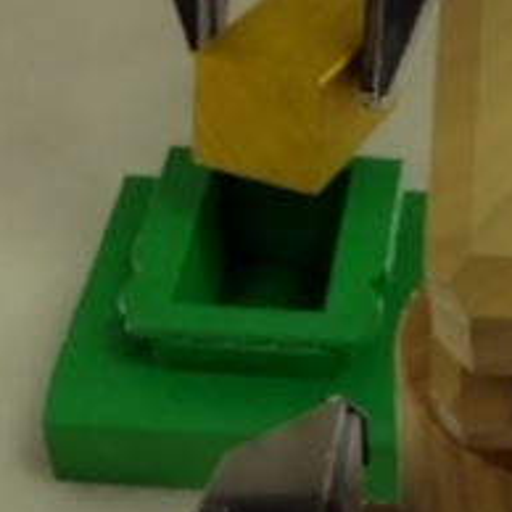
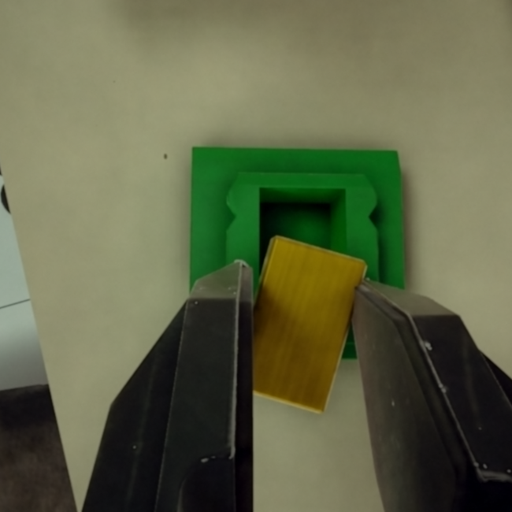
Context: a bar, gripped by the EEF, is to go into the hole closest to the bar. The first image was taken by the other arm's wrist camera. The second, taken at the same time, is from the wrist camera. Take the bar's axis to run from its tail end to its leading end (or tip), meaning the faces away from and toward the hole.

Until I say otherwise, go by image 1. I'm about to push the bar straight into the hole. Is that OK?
No. Tilt the bar's tail end 5 degrees to the left and 7 degrees toward the viewer, pivoting on its leading end. Roll it 16 degrees anticlockwise, as seen from its tail end. Shift the bar 4.8 mm to the left and 10.6 mm toward the viewer. Then guide it straight in.
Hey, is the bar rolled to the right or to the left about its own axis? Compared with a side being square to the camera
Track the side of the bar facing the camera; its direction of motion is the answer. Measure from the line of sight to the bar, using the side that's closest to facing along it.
left
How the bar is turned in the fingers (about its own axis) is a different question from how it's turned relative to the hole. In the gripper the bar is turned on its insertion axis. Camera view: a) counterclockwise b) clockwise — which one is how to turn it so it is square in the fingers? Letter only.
a
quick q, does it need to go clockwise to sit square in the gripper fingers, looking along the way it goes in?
no
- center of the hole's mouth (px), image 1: (266, 233)
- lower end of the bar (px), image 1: (299, 136)
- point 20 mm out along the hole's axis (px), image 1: (253, 86)
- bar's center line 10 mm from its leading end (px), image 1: (302, 58)
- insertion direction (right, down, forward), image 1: [-0.02, 0.70, 0.72]
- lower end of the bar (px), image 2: (294, 314)
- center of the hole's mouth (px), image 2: (303, 256)
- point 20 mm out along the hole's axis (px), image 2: (320, 244)
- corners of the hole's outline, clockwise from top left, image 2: (258, 186), (346, 188), (348, 327), (258, 327)
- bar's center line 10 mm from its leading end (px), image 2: (297, 321)
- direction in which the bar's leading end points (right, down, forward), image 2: [0.02, 0.01, 1.00]
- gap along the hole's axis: 6.1 mm
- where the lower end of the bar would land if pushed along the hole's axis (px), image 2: (290, 314)
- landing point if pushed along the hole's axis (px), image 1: (301, 177)
